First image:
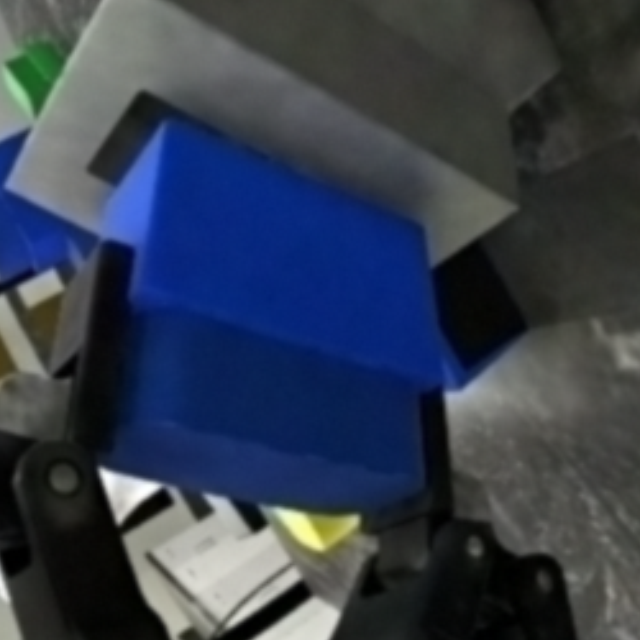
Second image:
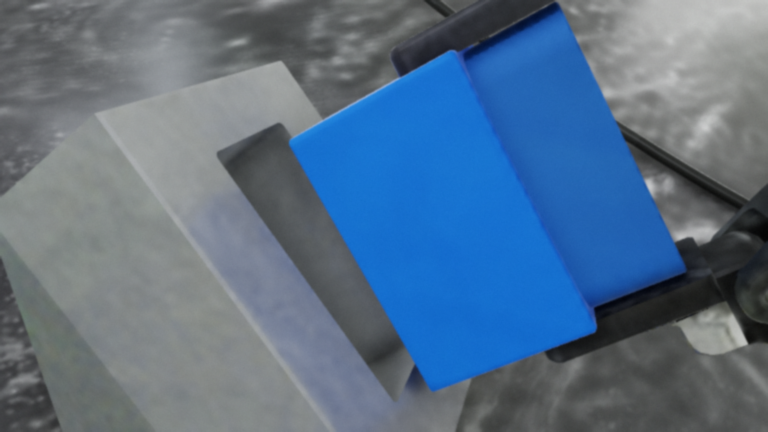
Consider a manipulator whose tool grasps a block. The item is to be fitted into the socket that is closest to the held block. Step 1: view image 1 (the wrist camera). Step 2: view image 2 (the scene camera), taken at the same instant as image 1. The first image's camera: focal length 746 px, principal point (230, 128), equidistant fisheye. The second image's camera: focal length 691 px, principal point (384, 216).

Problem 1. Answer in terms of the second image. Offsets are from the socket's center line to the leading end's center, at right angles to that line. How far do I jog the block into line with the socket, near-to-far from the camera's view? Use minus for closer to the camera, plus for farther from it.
-7.6 mm

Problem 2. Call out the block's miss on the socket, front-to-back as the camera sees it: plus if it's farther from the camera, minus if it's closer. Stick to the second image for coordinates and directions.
+7.6 mm

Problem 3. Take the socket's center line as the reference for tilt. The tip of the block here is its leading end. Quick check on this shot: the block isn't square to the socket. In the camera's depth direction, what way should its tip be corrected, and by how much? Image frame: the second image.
Away from the camera, 4°

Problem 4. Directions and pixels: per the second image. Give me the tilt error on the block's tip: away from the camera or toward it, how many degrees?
Toward the camera, 4°

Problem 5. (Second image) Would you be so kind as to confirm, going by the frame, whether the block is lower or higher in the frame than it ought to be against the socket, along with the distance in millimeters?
Lower, 4.1 mm

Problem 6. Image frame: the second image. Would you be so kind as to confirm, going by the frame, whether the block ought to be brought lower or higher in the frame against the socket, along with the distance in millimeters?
Higher, 4.1 mm

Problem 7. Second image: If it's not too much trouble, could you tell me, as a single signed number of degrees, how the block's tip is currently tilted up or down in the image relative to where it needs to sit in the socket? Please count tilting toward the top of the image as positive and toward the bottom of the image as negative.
+6°

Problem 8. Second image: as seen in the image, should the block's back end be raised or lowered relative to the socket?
it should be raised.
